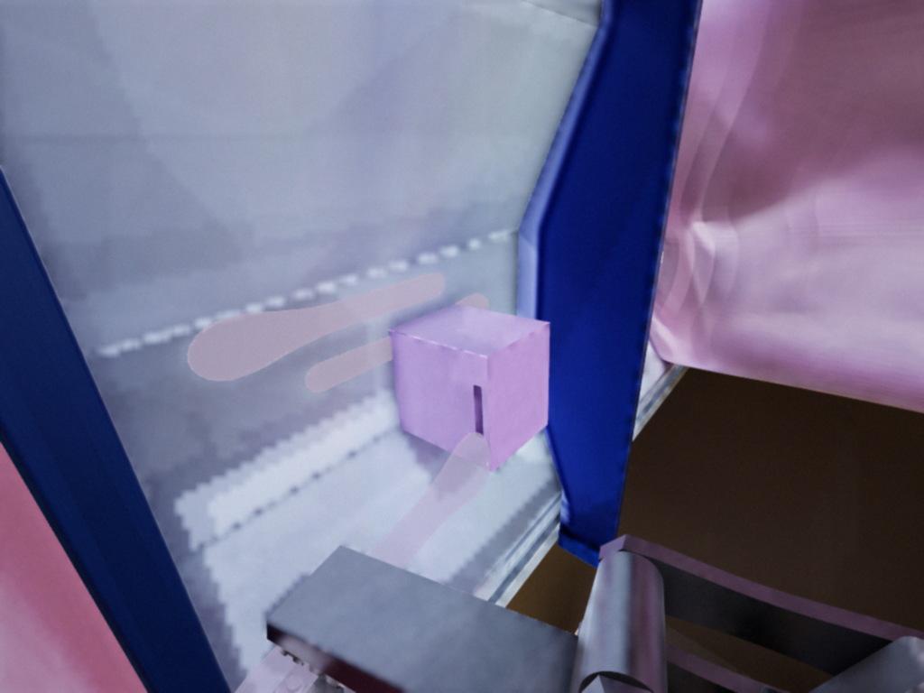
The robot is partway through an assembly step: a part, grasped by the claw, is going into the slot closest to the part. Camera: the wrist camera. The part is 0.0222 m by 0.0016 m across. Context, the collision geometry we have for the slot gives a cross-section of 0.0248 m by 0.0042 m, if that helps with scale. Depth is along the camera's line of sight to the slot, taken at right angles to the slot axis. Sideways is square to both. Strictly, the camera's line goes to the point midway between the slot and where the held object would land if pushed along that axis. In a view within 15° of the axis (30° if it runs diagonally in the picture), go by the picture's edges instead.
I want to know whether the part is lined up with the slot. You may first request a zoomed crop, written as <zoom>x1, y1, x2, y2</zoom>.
<zoom>260, 320, 550, 610</zoom>
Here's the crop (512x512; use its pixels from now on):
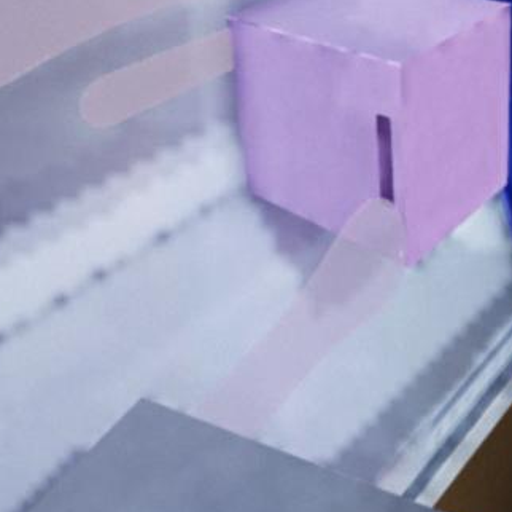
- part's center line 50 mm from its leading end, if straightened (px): (245, 345)
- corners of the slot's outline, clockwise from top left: (376, 113), (390, 118), (394, 209), (380, 203)
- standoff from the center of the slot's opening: 0.05 cm
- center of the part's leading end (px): (401, 222)
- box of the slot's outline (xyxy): [376, 113, 394, 209]
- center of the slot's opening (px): (385, 162)
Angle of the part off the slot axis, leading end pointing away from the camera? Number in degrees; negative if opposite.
16
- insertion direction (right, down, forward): [0.65, -0.32, 0.69]
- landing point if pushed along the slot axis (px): (402, 222)
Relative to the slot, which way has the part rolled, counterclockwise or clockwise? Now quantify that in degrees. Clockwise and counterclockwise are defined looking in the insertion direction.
counterclockwise, 19 deg
